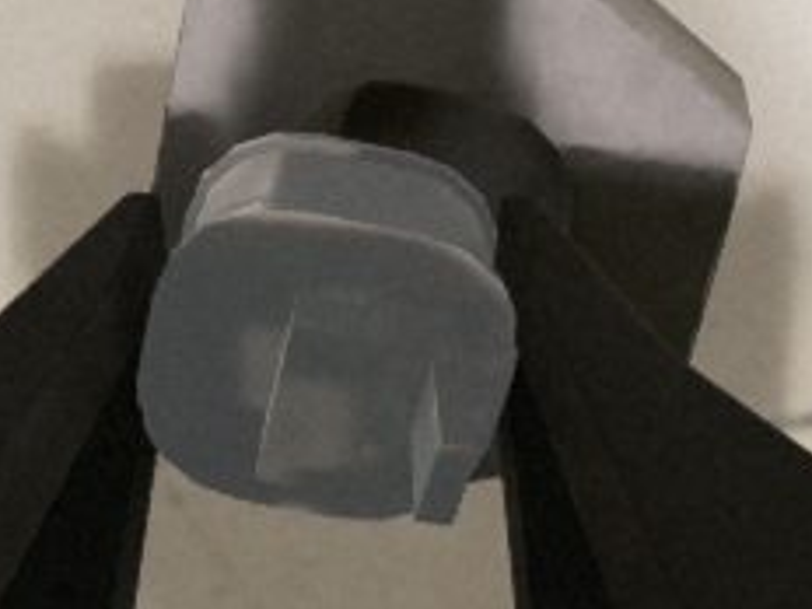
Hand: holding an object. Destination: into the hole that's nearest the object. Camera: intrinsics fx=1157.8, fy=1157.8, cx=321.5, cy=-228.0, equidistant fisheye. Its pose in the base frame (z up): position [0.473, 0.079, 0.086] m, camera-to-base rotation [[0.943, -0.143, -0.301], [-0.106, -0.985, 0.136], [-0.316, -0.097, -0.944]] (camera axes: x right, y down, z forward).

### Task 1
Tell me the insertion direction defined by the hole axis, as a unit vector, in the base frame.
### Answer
[0.00, 0.00, -1.00]
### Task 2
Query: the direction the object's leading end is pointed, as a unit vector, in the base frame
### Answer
[-0.25, 0.16, -0.95]
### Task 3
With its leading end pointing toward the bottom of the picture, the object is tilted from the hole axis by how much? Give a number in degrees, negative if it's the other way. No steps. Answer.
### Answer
-8
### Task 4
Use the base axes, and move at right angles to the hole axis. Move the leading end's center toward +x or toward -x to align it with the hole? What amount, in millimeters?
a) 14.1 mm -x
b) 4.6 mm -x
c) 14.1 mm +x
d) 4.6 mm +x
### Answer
d
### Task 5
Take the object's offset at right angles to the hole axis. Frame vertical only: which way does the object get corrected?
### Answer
Toward the top
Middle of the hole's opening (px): (420, 227)
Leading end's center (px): (332, 279)
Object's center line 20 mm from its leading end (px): (324, 382)
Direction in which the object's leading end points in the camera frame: [0.05, -0.03, 1.00]
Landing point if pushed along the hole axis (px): (381, 231)
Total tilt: 18 degrees
